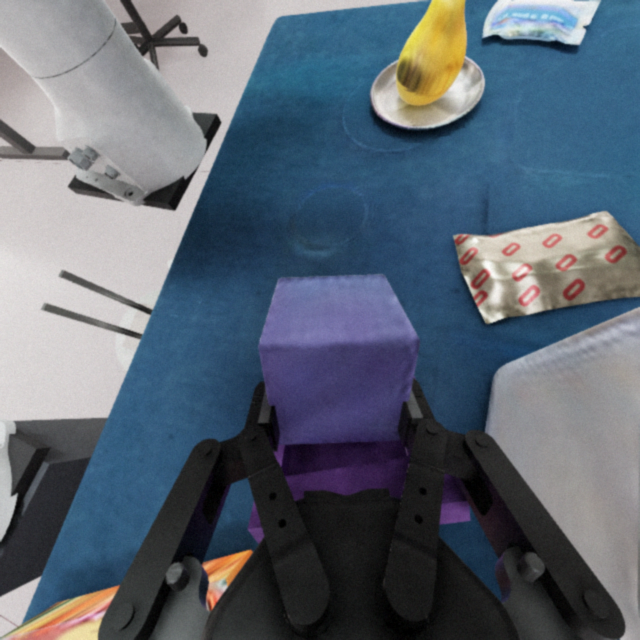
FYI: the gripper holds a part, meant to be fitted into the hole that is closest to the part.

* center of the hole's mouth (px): (339, 414)
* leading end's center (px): (334, 394)
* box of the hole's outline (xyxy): [279, 369, 408, 477]
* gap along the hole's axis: 13.5 mm
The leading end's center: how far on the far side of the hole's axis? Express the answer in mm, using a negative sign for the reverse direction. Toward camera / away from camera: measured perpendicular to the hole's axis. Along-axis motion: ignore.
5.0
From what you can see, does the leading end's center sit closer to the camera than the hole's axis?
no
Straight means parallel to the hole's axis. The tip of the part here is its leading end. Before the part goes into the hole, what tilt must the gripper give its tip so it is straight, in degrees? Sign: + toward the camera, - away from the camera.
+8°
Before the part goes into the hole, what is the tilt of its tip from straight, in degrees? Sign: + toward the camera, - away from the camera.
-8°
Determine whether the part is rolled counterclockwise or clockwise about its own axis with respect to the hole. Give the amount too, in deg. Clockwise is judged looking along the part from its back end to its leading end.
1° counterclockwise
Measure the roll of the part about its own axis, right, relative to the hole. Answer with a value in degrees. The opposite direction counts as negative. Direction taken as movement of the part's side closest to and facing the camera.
1
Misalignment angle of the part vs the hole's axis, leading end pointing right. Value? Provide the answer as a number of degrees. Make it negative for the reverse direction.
-13
